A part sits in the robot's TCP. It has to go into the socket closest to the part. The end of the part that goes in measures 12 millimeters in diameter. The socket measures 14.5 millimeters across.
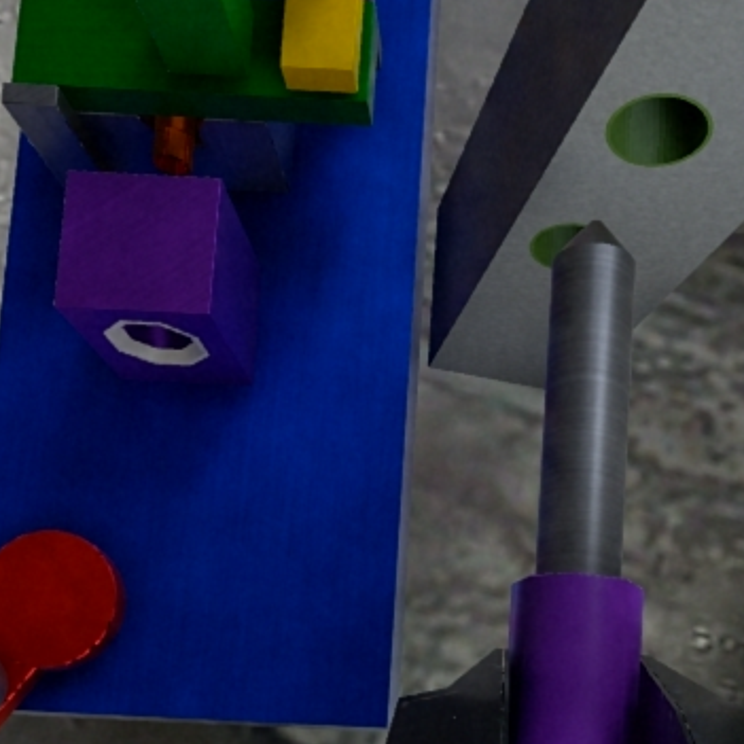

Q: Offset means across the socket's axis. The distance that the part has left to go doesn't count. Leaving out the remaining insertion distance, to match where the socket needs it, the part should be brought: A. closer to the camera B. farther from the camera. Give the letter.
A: B
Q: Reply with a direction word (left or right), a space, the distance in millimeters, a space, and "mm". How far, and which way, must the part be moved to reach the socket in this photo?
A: right 8.6 mm
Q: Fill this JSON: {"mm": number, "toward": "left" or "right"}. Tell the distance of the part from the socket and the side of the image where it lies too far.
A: {"mm": 8.6, "toward": "left"}
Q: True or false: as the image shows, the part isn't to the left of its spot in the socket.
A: False
